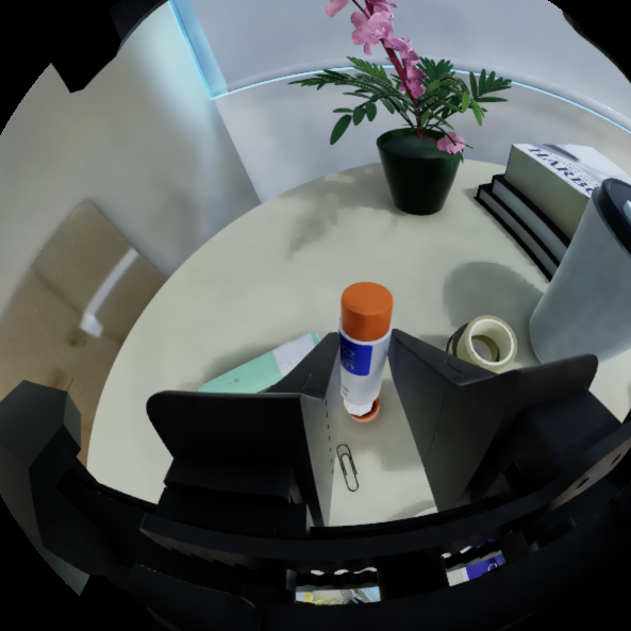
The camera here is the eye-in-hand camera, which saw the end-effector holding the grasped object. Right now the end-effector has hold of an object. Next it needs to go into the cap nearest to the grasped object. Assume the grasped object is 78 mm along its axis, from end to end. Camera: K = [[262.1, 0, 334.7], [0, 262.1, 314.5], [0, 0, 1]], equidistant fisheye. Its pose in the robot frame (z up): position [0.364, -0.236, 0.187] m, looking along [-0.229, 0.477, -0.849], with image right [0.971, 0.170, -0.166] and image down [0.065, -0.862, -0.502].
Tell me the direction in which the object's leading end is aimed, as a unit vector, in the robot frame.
[-0.08, -0.29, -0.95]
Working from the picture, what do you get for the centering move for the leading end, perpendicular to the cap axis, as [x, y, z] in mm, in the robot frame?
[0.2, 3.8, 0.0]
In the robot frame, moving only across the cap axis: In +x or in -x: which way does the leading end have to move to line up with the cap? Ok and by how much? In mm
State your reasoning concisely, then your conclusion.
Move right ≈ 0.8 mm, along [0.98, 0.17, 0.00]
Move down in the image ≈ -3.7 mm, along [0.17, -0.98, 0.00]
x: 0.8 × 0.98 + -3.7 × 0.17 = 0.2 mm
=> +x, 0.2 mm
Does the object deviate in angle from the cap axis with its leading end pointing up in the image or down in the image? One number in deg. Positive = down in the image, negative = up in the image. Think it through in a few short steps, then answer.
Leading end at x=358, y=402
50 mm back along its center line: x=363, y=348
If it were straight, that would be at x=347, y=378
The difference has a component of 30.8 px up in the image
At about 2.31 px/mm, that's 30.8 / 2.31 = 13.3 mm
Its back end leans asin(13.3 / 50) = 15° that way, so its leading end points down in the image
=> 15
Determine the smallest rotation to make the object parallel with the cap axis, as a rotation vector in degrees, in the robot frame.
[17, -5, 0]
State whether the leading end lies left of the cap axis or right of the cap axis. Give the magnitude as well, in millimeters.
left, 0.8 mm
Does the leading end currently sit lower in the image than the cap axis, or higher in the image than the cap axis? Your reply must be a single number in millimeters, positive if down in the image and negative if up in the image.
3.7
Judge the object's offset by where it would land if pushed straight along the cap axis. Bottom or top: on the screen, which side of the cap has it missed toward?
bottom
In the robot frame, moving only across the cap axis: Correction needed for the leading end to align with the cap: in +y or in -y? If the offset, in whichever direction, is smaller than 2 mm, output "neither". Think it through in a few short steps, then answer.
Move right ≈ 0.8 mm, along [0.98, 0.17, 0.00]
Move down in the image ≈ -3.7 mm, along [0.17, -0.98, 0.00]
y: 0.8 × 0.17 + -3.7 × -0.98 = 3.8 mm
=> +y
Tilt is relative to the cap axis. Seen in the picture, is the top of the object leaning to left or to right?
right
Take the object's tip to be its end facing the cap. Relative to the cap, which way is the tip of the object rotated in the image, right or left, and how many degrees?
Left, 8 degrees
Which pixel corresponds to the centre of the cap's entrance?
x=362, y=402
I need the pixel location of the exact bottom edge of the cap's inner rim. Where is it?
x=362, y=416
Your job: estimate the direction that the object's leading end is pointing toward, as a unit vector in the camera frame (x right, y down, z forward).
[0.03, 0.72, 0.69]
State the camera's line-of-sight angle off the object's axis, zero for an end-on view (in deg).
27 deg
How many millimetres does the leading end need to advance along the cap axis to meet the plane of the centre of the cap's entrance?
Can't tell exactly from nearly end-on: probably 4 to 22 mm. A side view would help.
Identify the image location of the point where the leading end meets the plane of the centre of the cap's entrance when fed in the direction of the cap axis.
x=361, y=408
